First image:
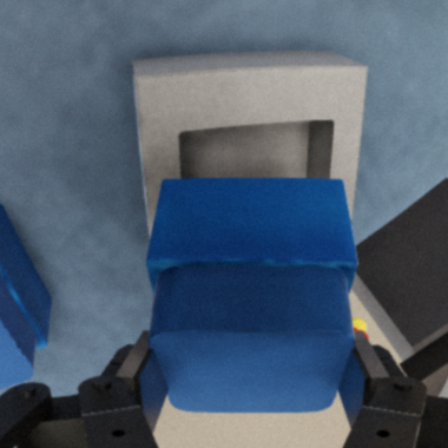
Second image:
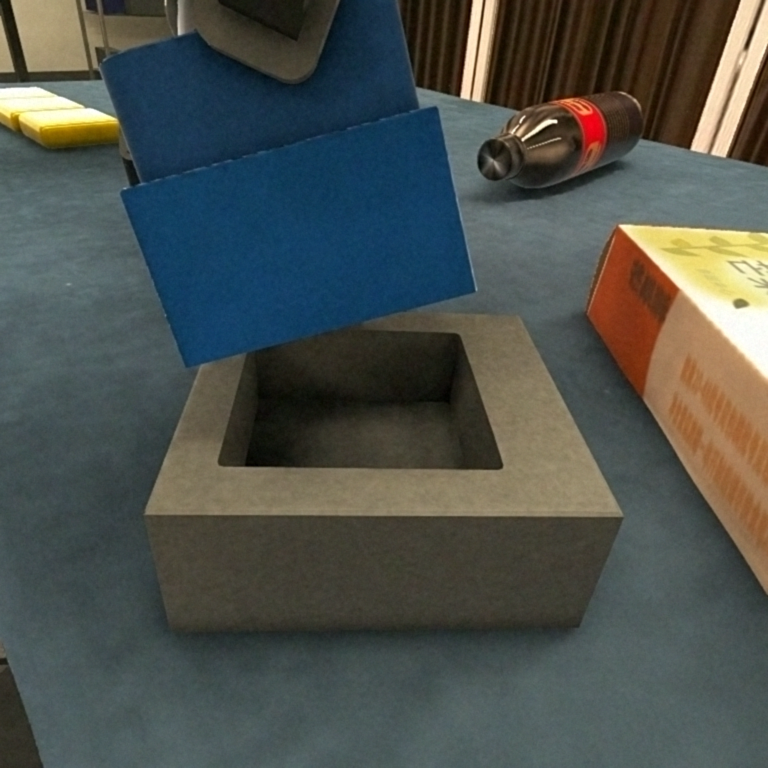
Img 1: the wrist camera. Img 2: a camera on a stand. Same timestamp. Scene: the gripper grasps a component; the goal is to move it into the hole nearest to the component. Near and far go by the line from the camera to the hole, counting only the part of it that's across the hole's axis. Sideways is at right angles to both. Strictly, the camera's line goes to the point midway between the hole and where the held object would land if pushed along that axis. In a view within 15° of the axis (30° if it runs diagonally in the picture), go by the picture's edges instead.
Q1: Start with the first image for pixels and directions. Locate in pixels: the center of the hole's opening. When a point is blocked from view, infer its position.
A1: [258, 197]

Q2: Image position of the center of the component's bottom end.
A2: [252, 240]

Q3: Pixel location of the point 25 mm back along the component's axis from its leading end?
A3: [252, 292]

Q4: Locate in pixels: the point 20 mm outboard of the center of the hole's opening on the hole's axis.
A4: [272, 218]

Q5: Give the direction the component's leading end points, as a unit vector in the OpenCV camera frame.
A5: [-0.01, -0.79, 0.61]

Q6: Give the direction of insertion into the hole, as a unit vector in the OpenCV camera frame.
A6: [-0.28, -0.56, 0.78]

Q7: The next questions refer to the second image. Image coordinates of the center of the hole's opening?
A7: [360, 387]

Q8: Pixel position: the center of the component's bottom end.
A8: [332, 302]

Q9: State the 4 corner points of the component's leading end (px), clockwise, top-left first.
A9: [235, 310], [434, 257], [479, 291], [183, 369]

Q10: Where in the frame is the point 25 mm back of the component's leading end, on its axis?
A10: [305, 205]

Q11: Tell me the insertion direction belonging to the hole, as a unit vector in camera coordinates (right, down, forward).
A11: [-0.06, 0.83, 0.55]

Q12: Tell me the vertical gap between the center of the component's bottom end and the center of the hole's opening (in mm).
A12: 20.8

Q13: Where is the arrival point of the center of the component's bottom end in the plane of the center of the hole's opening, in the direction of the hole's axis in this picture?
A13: [331, 369]

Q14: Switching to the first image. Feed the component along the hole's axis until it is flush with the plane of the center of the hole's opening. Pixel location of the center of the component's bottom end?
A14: [239, 216]

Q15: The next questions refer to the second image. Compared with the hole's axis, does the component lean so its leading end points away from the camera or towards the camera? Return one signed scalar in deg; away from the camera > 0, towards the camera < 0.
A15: -15

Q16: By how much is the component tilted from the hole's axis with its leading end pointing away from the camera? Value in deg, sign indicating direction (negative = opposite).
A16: -15

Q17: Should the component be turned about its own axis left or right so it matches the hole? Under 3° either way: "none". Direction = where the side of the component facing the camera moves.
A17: none

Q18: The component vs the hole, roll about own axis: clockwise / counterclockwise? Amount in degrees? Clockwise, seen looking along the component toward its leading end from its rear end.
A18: 2° counterclockwise

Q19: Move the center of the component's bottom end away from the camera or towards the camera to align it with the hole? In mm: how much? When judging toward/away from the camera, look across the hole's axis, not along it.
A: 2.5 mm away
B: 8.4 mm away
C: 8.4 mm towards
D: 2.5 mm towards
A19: C

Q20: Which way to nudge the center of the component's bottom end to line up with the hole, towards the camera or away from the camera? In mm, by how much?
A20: 8.4 mm towards

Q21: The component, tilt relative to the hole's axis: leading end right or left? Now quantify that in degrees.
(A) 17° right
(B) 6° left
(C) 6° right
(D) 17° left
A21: A

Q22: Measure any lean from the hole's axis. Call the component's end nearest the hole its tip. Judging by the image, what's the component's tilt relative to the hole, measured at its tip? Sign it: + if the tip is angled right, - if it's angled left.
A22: 17°

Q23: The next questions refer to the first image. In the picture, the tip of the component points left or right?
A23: right

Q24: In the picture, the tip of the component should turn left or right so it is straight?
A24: left

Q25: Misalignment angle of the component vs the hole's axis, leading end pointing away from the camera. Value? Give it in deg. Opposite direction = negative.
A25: -9

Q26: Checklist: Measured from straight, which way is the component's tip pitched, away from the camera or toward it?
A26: The tip is pitched 9° toward the camera.

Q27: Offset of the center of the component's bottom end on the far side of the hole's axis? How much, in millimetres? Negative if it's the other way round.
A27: +3.2

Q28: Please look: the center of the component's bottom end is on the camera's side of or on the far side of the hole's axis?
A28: Far side
